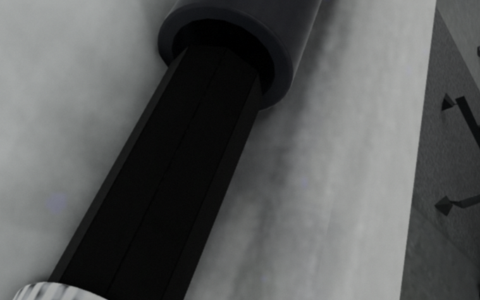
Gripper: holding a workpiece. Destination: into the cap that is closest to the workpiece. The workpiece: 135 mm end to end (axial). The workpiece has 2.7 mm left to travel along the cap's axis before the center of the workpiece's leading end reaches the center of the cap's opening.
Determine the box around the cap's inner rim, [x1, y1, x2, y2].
[173, 17, 275, 100]
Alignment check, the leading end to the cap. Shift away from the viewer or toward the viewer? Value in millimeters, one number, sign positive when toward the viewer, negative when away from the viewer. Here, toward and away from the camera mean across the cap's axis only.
1.6
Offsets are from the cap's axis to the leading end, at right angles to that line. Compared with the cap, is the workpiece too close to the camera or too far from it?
Too far
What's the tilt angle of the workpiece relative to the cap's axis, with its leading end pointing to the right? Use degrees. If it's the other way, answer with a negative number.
-1
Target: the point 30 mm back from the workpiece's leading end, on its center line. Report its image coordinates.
(128, 262)
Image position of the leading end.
(216, 81)
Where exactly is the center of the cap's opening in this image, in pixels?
(223, 60)
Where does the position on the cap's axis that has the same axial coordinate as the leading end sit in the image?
(216, 73)
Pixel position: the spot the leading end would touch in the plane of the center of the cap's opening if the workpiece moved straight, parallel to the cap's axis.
(222, 69)
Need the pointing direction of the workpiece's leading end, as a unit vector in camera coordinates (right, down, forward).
[0.37, -0.63, 0.68]
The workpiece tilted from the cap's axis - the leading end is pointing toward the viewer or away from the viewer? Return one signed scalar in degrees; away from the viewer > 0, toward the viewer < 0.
0
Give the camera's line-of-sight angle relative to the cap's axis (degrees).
46°
